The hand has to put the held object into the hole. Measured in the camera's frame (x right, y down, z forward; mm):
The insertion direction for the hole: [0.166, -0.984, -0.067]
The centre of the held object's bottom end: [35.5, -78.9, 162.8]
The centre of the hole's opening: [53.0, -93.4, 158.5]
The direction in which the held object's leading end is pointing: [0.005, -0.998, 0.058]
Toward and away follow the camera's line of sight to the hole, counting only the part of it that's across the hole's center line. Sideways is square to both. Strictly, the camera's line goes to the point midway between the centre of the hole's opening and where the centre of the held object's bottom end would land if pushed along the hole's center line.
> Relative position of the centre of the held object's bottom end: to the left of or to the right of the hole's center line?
left
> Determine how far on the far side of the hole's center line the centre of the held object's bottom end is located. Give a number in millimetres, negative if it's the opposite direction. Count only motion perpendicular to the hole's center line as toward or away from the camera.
0.5
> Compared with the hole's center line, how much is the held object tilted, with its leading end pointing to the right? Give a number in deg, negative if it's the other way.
-10
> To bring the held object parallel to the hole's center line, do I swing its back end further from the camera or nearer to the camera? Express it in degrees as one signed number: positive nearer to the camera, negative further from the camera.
-5
